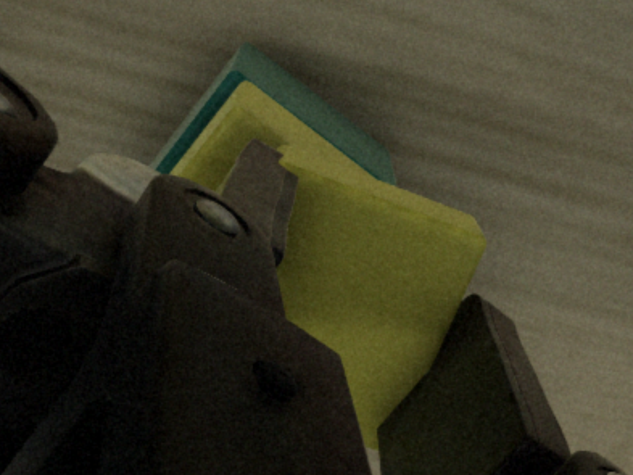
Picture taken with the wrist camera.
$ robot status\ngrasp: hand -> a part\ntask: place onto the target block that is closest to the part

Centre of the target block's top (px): (247, 259)
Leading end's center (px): (335, 286)
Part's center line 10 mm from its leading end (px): (336, 314)
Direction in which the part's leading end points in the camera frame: [-0.07, -0.31, 0.95]
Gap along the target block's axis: 1.9 mm
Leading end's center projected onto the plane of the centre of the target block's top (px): (335, 280)
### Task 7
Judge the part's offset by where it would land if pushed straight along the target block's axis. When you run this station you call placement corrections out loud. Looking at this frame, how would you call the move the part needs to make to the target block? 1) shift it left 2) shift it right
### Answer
1
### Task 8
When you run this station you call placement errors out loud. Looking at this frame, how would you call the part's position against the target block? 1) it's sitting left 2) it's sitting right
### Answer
2
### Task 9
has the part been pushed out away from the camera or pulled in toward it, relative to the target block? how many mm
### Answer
pushed out away from the camera, 2.2 mm
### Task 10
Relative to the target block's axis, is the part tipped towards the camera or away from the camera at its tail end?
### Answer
Towards
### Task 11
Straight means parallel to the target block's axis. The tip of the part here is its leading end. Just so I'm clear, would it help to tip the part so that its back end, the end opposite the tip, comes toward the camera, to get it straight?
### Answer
No
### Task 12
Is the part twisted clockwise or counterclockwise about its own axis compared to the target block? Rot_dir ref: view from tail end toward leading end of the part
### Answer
Counterclockwise
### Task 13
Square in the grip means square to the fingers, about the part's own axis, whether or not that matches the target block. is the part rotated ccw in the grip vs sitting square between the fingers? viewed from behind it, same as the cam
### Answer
yes
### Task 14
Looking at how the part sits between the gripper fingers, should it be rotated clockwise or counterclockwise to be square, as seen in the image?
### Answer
Clockwise
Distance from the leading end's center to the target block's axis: 12.4 mm
